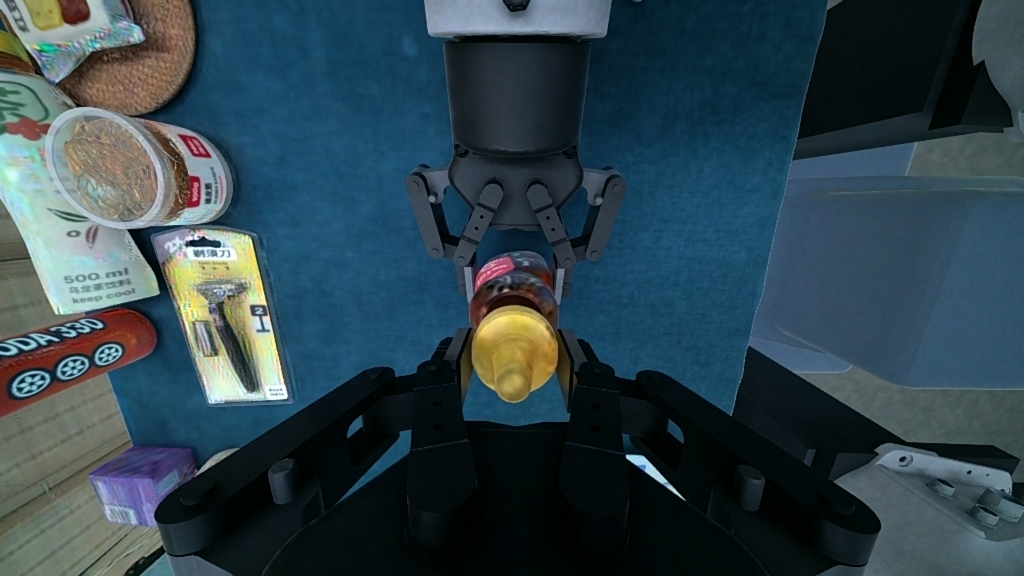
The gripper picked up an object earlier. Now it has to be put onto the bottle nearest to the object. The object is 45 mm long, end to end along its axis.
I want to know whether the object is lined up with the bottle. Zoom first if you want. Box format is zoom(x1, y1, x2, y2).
zoom(410, 280, 600, 470)
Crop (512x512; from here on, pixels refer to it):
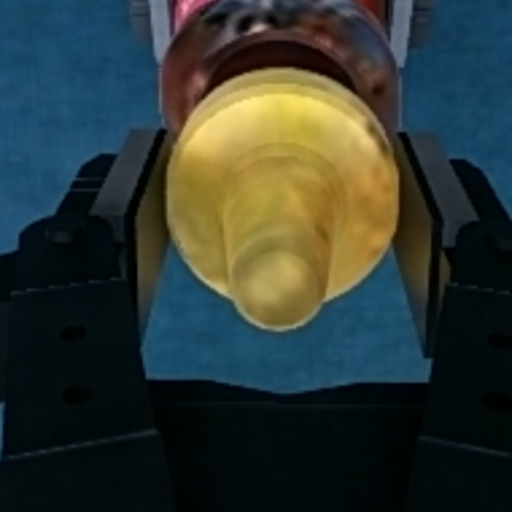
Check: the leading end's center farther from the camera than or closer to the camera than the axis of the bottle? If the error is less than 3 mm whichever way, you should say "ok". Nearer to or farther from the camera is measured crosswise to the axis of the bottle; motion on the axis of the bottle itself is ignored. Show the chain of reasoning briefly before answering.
Leading end at (282, 174), bottle at (279, 134)
Gap along the axis ≈ 19.2 mm
Pushed straight on, it lands at (282, 135)
Its miss has a component of 0.6 px farther from the camera
Scale that way ≈ 4.38 px/mm
Offset = 0.6 / 4.38 = 0.1 mm
=> ok
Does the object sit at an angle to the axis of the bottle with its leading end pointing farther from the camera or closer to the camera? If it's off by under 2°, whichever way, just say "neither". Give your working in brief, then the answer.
If it were straight, the object would be seen about 25° from end-on
It's seen about 18° from end-on
Its tail end leans 25 - 18 = 7° closer to the camera, so its leading end points farther from the camera
=> farther
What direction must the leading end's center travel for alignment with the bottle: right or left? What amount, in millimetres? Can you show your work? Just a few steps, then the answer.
Leading end at (282, 174), bottle at (279, 134)
Gap along the axis ≈ 19.2 mm
Pushed straight on, it lands at (282, 135)
Its miss has a component of 2.7 px right
Scale that way ≈ 4.71 px/mm
Offset = 2.7 / 4.71 = 0.6 mm
=> 0.6 mm left
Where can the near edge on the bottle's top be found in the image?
(280, 51)
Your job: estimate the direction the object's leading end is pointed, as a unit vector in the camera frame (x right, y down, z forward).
[0.01, -0.13, 0.99]
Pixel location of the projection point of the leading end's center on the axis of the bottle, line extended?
(279, 173)
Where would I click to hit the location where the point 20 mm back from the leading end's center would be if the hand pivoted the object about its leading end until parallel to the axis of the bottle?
(282, 226)
